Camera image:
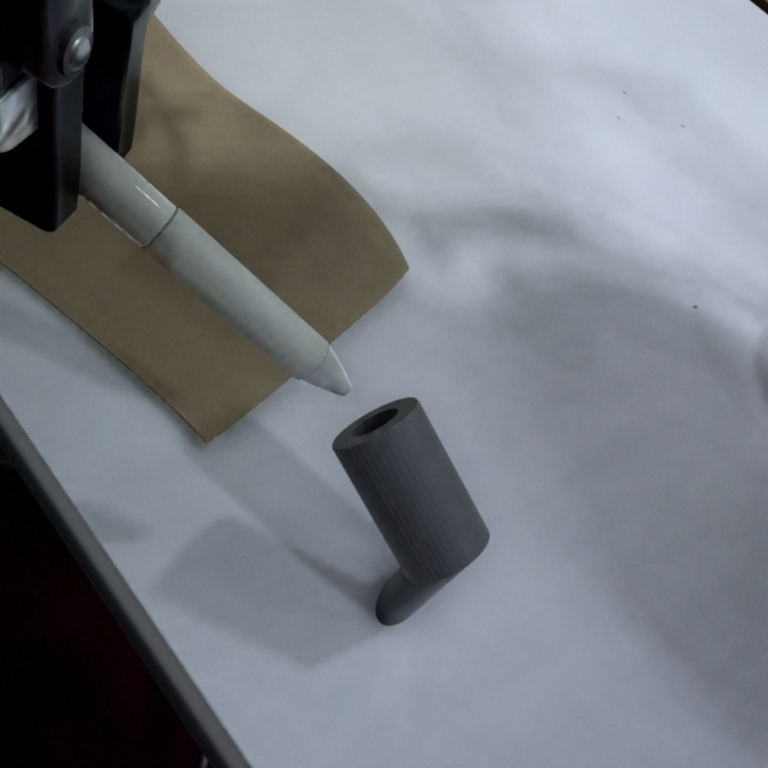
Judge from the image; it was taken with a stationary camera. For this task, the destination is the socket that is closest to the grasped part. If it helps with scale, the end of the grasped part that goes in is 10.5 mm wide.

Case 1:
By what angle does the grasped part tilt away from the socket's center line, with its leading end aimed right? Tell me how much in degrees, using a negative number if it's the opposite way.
+18
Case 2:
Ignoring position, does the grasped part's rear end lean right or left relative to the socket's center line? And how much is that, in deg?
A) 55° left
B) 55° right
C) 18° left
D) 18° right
C
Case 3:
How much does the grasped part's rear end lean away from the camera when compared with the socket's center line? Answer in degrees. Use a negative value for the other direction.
-16
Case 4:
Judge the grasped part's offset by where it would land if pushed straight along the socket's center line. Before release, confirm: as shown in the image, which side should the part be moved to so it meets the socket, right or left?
Right
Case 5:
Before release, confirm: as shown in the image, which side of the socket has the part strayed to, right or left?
Left
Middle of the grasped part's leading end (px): [346, 390]
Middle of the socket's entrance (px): [374, 422]
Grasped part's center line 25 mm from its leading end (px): [263, 318]
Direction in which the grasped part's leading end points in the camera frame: [0.66, 0.60, 0.46]
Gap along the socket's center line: 9.7 mm
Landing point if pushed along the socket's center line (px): [367, 427]
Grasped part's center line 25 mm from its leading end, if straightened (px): [290, 290]
